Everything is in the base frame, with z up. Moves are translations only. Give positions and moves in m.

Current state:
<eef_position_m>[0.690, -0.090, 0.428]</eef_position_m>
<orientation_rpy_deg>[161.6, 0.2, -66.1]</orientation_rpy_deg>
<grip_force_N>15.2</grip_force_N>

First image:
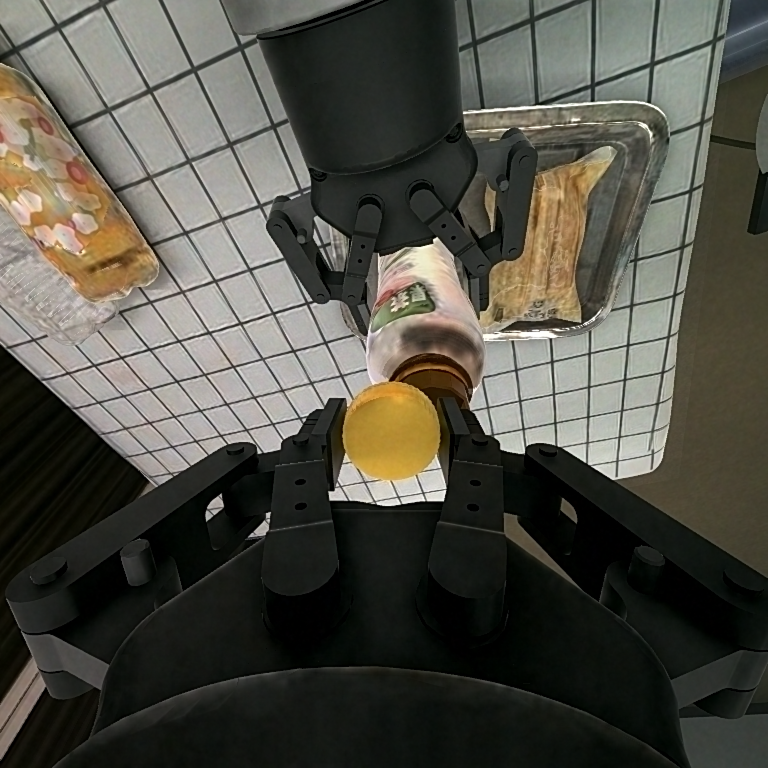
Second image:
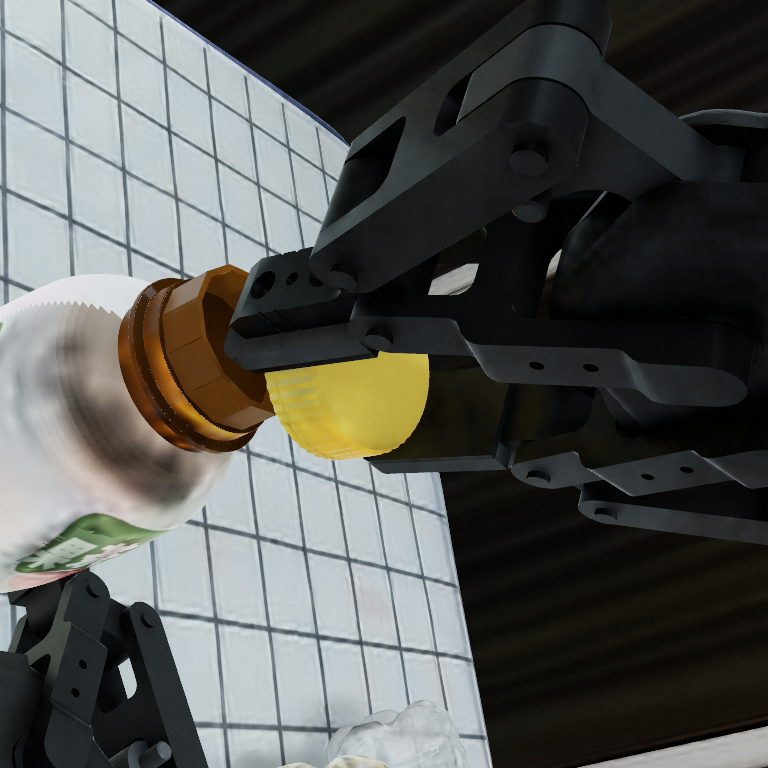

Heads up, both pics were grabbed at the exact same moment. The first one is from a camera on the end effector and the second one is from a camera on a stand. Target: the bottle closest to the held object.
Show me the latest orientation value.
[161.6, 0.2, -66.1]
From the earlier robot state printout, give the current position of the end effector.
[0.690, -0.090, 0.428]
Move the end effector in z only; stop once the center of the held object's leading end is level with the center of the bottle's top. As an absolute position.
[0.690, -0.090, 0.421]
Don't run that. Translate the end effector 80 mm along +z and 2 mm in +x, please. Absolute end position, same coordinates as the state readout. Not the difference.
[0.692, -0.090, 0.508]
